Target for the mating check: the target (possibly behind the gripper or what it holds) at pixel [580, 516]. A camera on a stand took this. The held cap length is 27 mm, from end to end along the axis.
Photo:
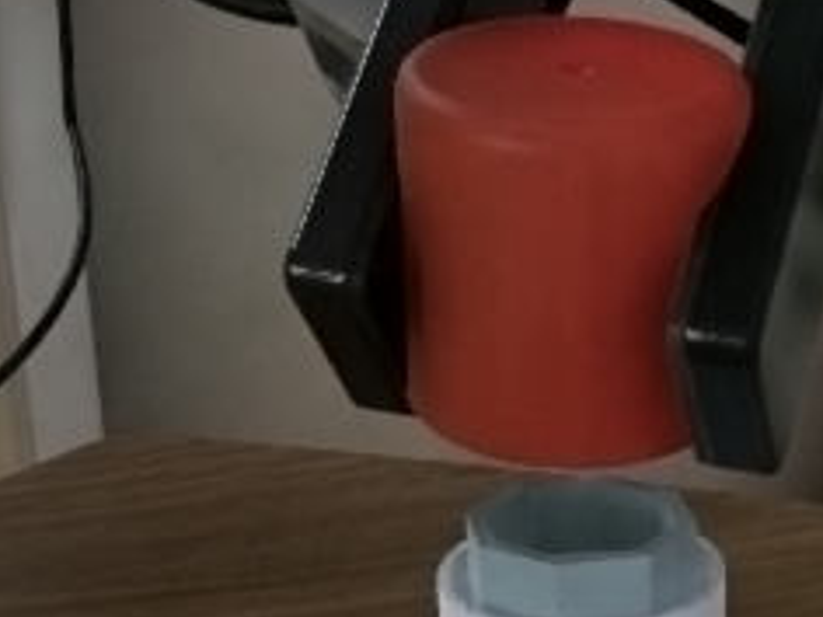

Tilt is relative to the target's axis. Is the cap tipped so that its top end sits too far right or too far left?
right

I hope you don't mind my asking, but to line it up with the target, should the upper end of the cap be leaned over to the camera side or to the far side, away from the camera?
Far side

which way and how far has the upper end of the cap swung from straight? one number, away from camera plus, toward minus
-10°

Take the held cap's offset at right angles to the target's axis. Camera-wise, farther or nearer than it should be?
Farther

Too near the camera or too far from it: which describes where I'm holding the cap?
Too far from it.
